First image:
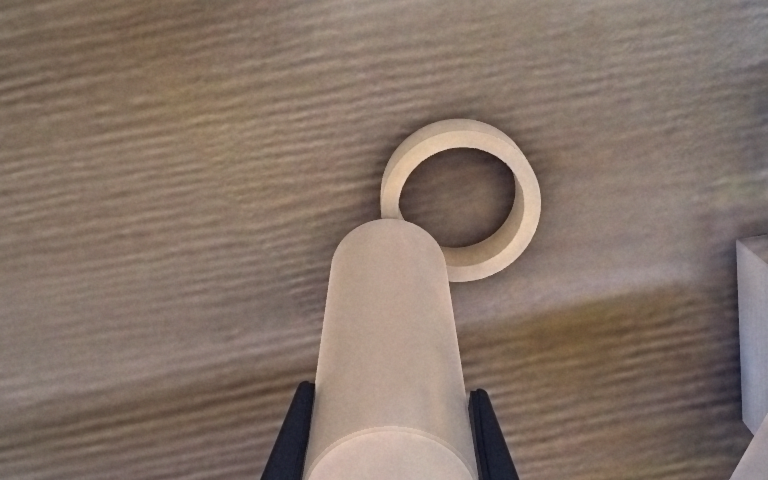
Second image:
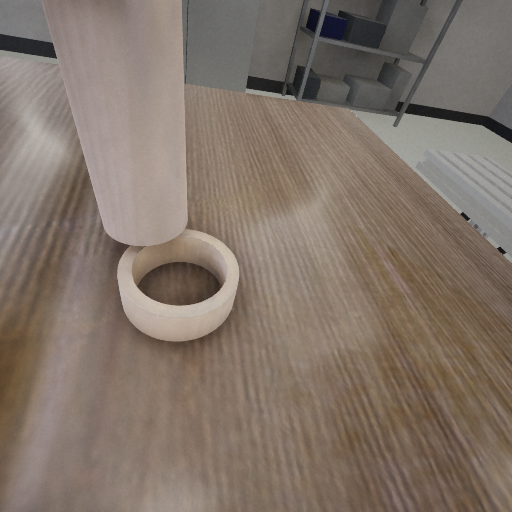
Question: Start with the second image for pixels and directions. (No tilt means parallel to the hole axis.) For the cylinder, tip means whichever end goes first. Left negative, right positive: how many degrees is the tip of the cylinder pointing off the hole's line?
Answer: 3.2°

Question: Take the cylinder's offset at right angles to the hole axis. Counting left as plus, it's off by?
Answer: 12 mm

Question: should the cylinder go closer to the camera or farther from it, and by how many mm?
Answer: closer to the camera, 22 mm
